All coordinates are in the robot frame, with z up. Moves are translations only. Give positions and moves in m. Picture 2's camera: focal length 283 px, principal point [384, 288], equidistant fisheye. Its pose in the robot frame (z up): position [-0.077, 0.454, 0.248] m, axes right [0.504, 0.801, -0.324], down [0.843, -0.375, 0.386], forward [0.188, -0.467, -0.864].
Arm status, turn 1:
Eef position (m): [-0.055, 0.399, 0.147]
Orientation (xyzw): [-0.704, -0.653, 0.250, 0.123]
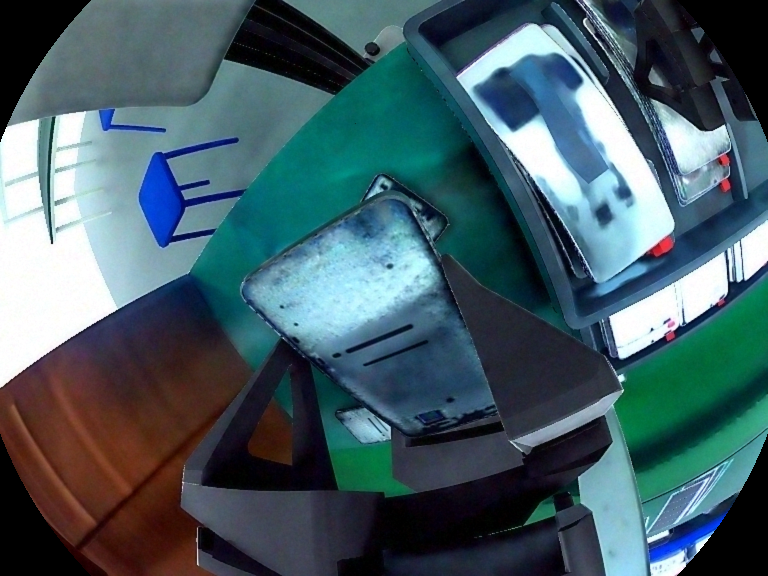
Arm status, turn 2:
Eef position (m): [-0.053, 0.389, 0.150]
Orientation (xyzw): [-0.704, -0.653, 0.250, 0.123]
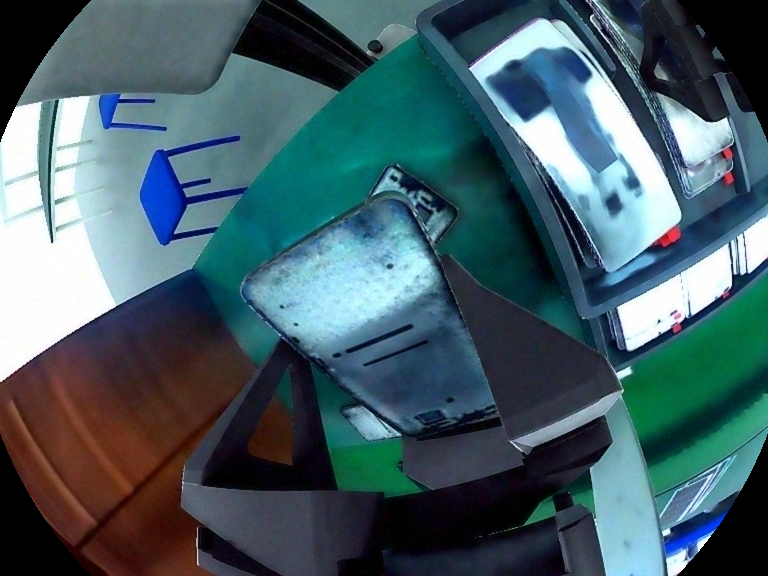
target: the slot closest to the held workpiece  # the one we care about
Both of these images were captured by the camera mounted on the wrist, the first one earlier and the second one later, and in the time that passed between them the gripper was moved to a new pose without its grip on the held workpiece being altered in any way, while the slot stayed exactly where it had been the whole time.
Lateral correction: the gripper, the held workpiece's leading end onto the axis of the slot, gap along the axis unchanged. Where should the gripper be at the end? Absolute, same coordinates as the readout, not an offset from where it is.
[-0.052, 0.390, 0.152]
